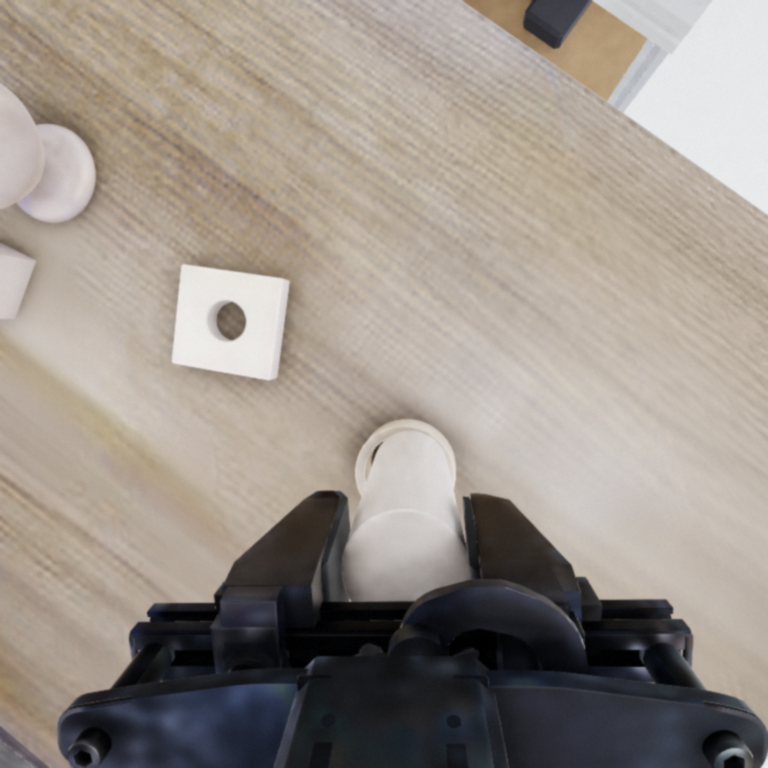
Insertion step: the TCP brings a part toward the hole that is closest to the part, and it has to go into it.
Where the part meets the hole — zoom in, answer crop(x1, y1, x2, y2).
crop(300, 390, 520, 610)
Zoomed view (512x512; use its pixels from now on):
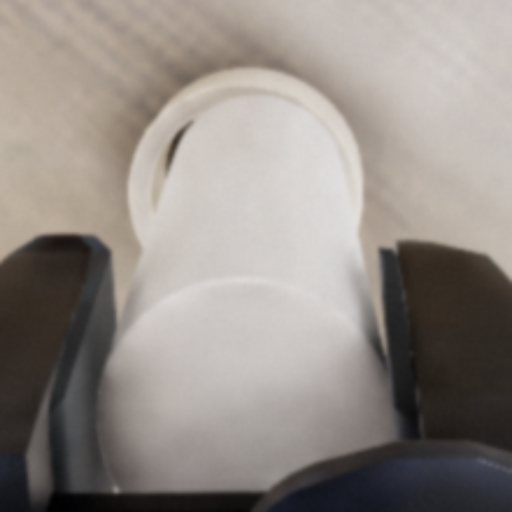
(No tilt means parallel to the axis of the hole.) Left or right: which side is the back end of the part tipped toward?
Right
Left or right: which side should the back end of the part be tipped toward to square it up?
Left
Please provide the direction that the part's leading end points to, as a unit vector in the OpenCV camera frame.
[0.07, -0.11, 0.99]
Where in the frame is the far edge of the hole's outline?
[212, 284]
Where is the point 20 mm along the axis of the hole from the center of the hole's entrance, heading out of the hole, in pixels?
[229, 234]
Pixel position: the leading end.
[256, 178]
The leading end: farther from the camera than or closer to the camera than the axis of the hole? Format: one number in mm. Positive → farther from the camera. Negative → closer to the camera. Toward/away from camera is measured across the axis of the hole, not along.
-5.2
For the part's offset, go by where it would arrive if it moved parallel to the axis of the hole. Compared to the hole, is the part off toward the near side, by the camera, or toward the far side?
Toward the near side, 5.2 mm.
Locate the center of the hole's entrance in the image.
[242, 198]
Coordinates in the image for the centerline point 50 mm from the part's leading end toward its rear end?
[250, 281]
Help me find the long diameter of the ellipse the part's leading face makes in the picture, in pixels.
172 px
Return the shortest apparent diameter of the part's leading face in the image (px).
166 px
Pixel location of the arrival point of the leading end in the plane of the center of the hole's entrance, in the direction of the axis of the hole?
[258, 173]
